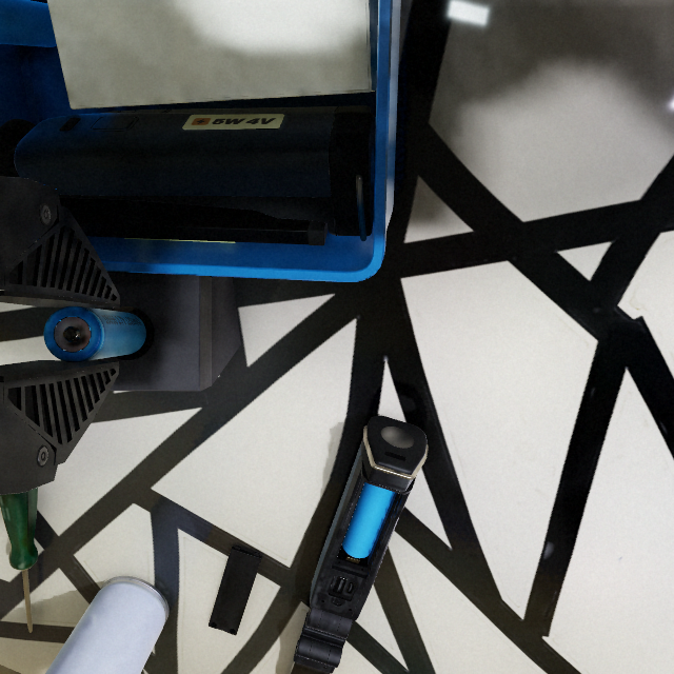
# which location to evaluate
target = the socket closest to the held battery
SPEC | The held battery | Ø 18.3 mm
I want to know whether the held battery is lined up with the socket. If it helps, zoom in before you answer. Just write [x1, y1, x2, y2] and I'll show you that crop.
[20, 240, 200, 420]
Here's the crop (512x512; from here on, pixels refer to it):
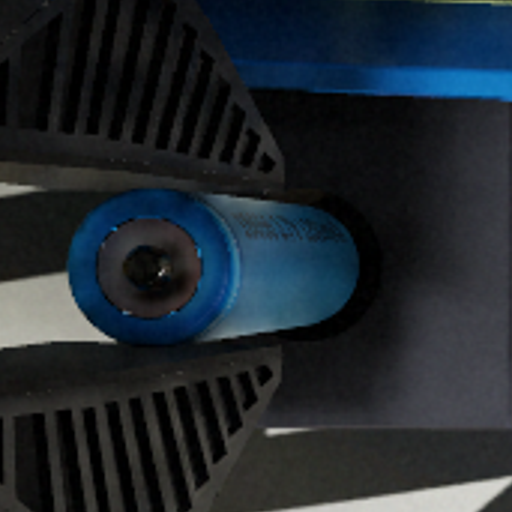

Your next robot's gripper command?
Swing the held battery's back end 4.4 degrees away from the camera, pivoting on its leading end. Then guide it straight in.
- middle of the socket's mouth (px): (304, 265)
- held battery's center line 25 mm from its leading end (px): (252, 266)
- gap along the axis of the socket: 4.3 mm
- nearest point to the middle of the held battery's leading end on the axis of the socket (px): (295, 265)
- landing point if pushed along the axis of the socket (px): (307, 265)
